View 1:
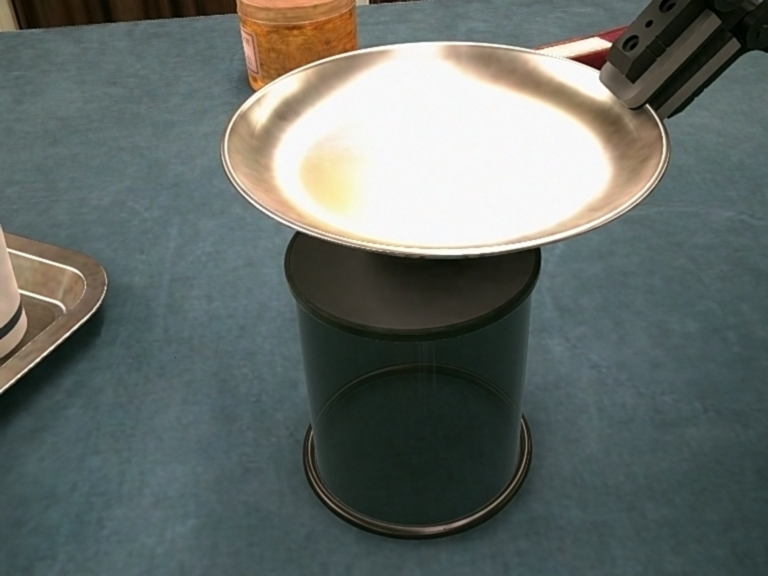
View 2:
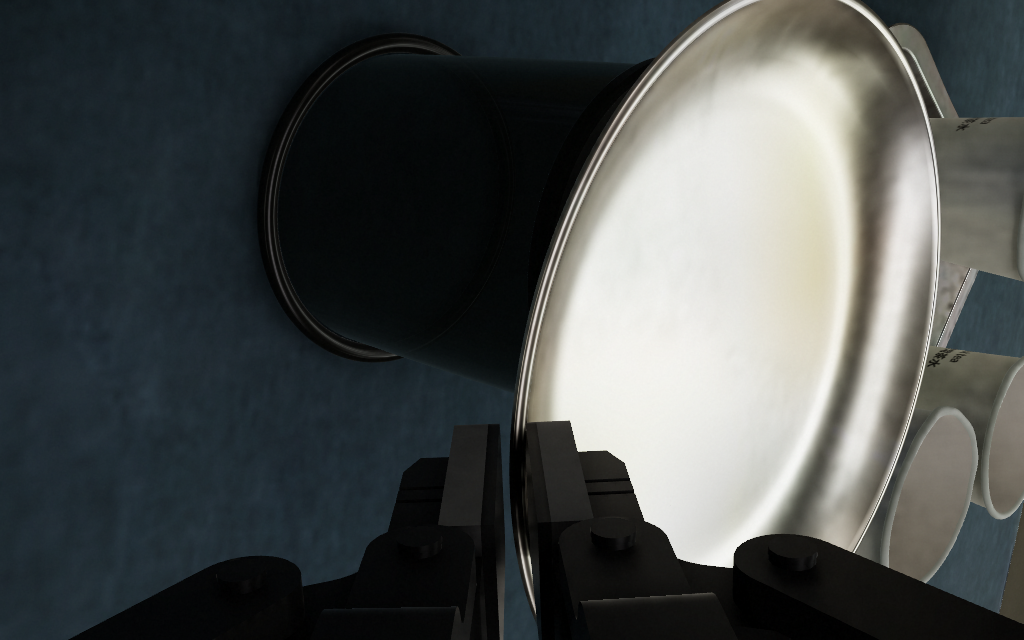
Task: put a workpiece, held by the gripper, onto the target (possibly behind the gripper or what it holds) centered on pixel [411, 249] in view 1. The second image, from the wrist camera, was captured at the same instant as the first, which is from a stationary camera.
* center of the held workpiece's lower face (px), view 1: (441, 163)
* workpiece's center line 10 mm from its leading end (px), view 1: (441, 135)
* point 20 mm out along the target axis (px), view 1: (409, 197)
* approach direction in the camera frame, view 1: [0.05, 0.79, 0.61]
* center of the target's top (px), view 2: (672, 253)
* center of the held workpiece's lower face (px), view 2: (716, 348)
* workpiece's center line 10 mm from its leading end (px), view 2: (759, 360)
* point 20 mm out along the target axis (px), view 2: (751, 269)
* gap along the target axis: 22 mm
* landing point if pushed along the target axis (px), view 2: (628, 324)
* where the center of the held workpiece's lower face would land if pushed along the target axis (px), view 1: (441, 220)
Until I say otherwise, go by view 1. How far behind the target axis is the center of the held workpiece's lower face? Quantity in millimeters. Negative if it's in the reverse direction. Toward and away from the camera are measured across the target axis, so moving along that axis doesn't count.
17
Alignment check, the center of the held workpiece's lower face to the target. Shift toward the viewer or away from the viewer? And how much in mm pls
toward, 17 mm
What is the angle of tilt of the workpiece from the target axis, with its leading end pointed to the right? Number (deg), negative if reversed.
-1
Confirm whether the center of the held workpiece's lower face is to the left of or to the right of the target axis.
right
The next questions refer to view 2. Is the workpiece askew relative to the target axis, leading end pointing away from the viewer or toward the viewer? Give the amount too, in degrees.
away, 1 degree
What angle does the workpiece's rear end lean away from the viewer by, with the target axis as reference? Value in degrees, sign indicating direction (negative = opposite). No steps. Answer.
-1
